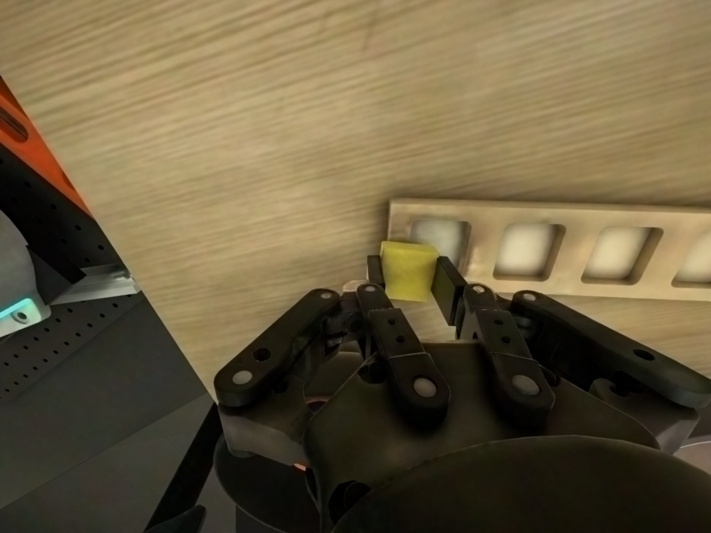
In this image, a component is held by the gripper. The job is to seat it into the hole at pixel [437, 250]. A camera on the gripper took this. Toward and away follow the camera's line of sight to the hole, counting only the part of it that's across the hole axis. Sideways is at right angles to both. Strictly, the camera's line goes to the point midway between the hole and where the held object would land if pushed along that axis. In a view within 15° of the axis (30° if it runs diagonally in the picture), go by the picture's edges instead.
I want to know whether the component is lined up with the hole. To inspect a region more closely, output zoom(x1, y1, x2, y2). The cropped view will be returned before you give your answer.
zoom(290, 140, 510, 360)
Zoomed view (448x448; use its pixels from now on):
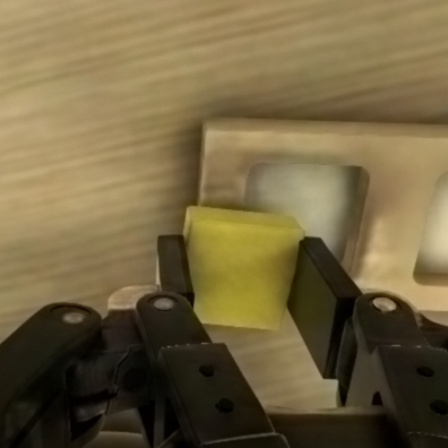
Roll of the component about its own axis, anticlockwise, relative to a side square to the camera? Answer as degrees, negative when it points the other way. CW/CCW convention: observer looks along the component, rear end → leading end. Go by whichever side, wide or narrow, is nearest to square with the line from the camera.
-28
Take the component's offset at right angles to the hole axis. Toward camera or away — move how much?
1.2 mm toward the camera.
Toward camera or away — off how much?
1.2 mm away from the camera.
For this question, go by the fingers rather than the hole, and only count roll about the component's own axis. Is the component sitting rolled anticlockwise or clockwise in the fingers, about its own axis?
clockwise
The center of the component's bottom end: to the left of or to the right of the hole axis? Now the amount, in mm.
left, 21.3 mm
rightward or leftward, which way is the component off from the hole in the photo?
leftward
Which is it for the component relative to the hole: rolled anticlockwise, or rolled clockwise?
clockwise
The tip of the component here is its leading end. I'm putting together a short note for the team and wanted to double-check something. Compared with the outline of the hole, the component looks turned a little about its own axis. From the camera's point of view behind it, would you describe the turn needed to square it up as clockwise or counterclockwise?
Counterclockwise
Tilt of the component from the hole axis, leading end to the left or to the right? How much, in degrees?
left, 4 degrees
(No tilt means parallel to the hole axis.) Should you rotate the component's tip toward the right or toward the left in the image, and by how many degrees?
Toward the right, 4°
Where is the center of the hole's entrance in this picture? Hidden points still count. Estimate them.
(300, 224)
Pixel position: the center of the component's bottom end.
(231, 260)
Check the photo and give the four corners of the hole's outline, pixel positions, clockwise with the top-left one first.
(248, 161), (373, 166), (348, 282), (235, 277)
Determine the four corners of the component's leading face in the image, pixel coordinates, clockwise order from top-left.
(187, 203), (296, 215), (272, 312), (170, 302)
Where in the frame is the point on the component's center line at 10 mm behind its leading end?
(237, 276)
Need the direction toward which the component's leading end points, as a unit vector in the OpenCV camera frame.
[-0.02, -0.44, 0.90]
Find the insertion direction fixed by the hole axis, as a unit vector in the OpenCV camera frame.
[0.05, -0.46, 0.89]
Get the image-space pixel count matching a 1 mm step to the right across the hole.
3.6
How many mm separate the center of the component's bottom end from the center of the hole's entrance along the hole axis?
6.6 mm
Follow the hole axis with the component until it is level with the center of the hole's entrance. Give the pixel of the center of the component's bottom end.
(229, 250)
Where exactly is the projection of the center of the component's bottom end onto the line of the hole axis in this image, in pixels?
(305, 234)
